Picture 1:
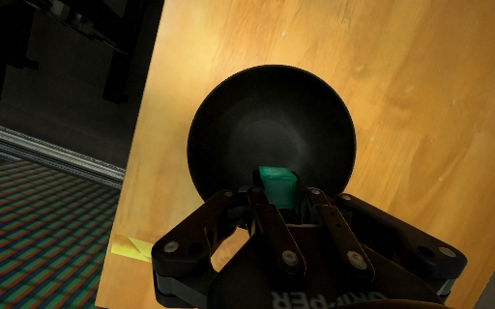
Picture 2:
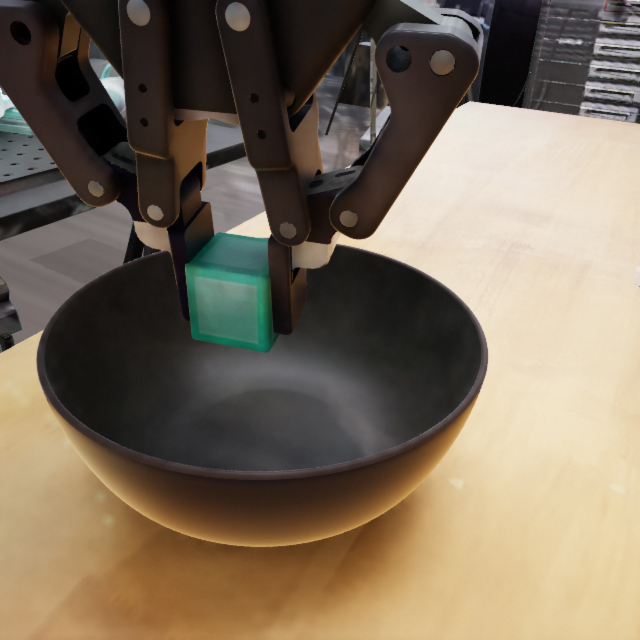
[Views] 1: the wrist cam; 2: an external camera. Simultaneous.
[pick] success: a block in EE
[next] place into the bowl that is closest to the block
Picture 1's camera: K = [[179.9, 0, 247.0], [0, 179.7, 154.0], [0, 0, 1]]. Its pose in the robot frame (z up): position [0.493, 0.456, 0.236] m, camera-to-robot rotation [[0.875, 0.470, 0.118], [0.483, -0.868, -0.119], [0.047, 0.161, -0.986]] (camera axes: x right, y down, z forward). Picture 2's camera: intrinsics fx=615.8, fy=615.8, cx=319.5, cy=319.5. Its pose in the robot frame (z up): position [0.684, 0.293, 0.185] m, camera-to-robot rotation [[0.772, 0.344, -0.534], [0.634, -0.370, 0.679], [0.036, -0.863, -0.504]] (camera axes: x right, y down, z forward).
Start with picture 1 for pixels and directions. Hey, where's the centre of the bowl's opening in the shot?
[273, 155]

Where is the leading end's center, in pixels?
[271, 180]

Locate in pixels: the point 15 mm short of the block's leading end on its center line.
[274, 186]

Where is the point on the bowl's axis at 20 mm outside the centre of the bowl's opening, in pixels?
[277, 158]

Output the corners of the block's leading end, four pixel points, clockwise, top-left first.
[258, 165], [287, 167], [284, 194], [255, 192]

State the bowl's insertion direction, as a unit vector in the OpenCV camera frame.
[-0.05, -0.16, 0.99]

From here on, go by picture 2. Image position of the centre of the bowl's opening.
[268, 320]

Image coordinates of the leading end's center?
[243, 326]

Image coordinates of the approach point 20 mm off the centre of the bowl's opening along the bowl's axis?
[268, 275]

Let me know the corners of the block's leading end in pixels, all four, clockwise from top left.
[221, 301], [293, 313], [268, 354], [190, 340]

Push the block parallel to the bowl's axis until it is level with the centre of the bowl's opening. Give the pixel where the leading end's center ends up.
[244, 350]

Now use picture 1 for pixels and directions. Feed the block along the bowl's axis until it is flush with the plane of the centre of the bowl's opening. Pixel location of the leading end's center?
[269, 177]

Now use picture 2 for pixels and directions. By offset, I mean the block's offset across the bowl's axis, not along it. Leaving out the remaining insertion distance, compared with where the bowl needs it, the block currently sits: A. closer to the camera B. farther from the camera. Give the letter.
A

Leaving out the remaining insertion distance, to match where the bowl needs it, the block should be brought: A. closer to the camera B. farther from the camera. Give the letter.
B

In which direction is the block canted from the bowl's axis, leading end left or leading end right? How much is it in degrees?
0.5° right

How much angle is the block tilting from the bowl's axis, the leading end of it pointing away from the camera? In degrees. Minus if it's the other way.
2.2

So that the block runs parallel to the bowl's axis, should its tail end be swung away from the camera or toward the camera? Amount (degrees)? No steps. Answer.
2.2° away

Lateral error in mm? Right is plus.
-9.4 mm

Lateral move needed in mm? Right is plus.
9.4 mm
